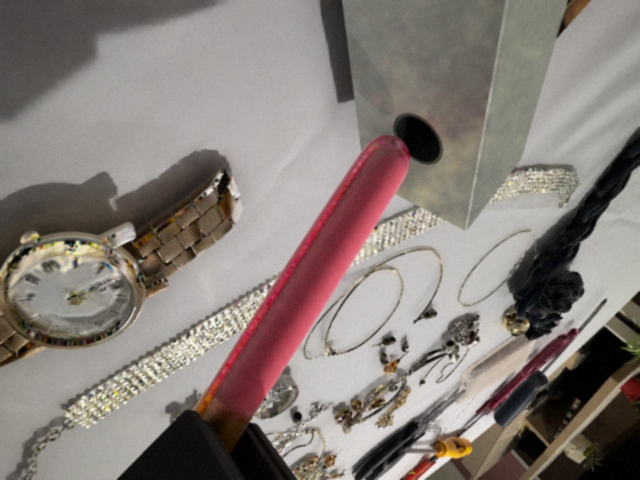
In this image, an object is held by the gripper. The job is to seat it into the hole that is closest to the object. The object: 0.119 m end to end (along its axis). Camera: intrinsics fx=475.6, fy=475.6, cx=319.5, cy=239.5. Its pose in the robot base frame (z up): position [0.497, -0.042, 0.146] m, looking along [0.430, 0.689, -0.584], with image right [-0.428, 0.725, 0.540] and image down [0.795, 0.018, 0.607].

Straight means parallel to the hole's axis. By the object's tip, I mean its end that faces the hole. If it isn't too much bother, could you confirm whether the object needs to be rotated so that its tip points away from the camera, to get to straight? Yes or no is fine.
Yes
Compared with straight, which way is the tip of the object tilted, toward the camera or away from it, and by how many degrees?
Toward the camera, 8°
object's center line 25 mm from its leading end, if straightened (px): (333, 213)
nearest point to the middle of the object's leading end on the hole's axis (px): (408, 150)
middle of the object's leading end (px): (398, 141)
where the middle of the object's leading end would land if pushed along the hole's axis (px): (407, 131)
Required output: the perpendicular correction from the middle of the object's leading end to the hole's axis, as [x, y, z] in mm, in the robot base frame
[0.7, 1.8, 2.6]
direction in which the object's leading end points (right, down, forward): [0.54, -0.82, 0.19]
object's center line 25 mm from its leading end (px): (342, 226)
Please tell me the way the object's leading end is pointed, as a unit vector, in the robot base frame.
[-0.80, 0.50, -0.32]
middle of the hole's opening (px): (417, 140)
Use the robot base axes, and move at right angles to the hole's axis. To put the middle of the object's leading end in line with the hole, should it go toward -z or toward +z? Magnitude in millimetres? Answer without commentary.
2.6 mm +z
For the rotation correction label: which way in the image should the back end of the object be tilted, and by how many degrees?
Left, 8°
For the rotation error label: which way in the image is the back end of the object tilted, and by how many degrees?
Right, 8°
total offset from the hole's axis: 3.2 mm
